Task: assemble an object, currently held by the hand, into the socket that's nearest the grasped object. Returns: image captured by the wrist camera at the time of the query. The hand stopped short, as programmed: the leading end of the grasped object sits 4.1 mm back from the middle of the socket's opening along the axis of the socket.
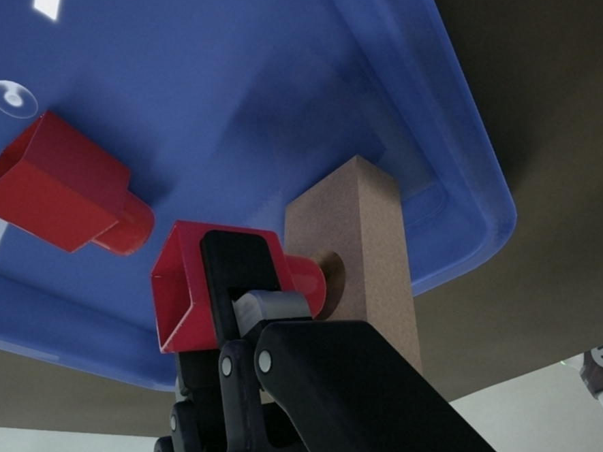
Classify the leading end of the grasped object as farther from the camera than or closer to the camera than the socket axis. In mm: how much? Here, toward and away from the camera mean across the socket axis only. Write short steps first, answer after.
Leading end at [309, 289], socket at [317, 286]
Gap along the axis ≈ 4.1 mm
Pushed straight in, it lands at [317, 292]
Its miss has a component of 1.2 px closer to the camera
Scale that way ≈ 1.5 px/mm
Offset = 1.2 / 1.5 = 0.8 mm
So: 0.8 mm closer

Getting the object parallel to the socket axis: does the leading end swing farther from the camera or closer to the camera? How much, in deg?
3° closer

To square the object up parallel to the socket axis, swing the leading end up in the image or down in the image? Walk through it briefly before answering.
Leading end at [309, 289]
50 mm back along its center line: [189, 287]
If it were straight, that would be at [195, 250]
The difference has a component of 36.9 px down in the image
At about 3.05 px/mm, that's 36.9 / 3.05 = 12.1 mm
Its tail end leans asin(12.1 / 50) = 14° that way, so its leading end points up in the image
So: down
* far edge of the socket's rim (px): [297, 279]
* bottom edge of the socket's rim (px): [305, 323]
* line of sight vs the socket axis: 52°
